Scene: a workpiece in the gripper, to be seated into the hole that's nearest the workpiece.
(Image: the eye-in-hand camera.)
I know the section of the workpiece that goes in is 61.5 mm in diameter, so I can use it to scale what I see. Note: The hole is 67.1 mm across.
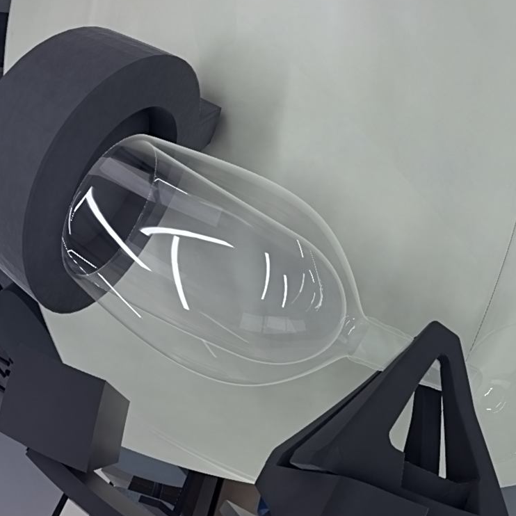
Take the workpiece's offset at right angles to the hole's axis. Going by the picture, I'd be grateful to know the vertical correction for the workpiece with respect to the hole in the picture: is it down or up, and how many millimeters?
Up, 7.8 mm
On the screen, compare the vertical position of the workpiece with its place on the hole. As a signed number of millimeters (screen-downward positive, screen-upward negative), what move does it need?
-7.8 mm
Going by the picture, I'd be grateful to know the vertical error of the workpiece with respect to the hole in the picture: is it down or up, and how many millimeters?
Down, 7.8 mm
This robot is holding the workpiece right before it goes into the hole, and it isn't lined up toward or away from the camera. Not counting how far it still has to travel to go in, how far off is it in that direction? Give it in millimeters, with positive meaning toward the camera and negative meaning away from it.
+5.5 mm
